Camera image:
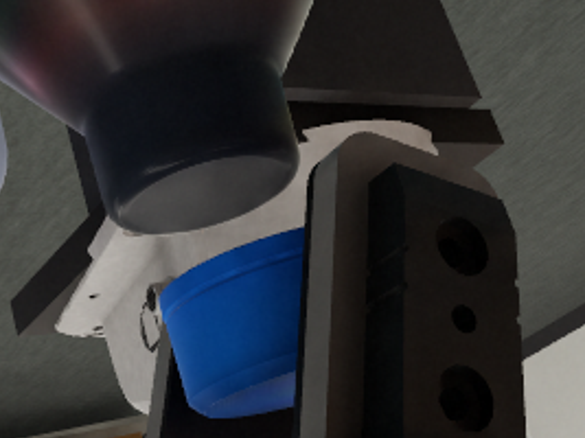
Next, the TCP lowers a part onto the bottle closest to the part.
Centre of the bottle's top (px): (208, 195)
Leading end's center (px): (294, 265)
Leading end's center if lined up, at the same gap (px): (239, 300)
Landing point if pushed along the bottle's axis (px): (259, 158)

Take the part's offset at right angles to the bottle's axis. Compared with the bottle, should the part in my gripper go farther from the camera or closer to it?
It should go farther from the camera.

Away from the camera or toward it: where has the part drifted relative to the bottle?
Toward it

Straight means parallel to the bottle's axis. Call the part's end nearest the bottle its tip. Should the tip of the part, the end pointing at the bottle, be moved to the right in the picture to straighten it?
No

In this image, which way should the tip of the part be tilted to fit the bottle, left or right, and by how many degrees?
Left, 2 degrees

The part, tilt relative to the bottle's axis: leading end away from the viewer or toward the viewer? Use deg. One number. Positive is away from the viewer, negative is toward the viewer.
-4
